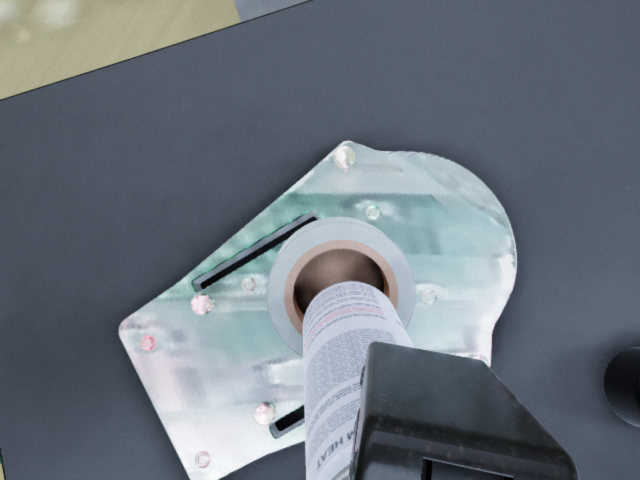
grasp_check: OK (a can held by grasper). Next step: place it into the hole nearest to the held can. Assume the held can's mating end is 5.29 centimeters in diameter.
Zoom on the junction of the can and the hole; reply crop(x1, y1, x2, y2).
crop(220, 220, 450, 450)
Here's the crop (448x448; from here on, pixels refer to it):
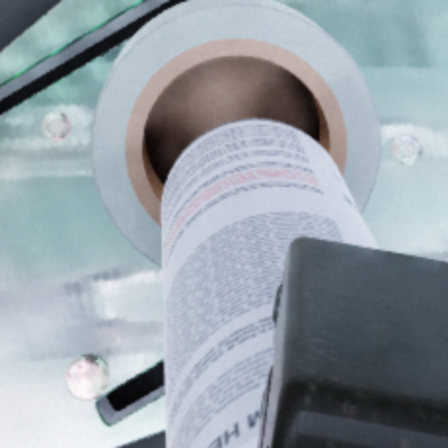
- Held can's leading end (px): (252, 201)
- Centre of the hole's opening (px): (236, 148)
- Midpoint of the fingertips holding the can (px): (332, 424)
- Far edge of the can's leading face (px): (272, 280)
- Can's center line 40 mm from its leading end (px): (268, 267)
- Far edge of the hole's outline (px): (258, 236)
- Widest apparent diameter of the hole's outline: 188 px
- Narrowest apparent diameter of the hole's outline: 182 px
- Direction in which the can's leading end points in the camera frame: [-0.04, -0.24, 0.97]
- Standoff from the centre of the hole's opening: 3.4 mm
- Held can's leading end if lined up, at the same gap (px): (237, 151)
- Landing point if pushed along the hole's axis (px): (251, 198)
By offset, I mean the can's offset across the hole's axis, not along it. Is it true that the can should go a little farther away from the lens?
No
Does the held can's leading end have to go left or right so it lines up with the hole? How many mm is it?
Left, 0.6 mm
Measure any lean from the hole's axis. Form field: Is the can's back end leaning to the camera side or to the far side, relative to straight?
The back end leans 6.1° to the far side.
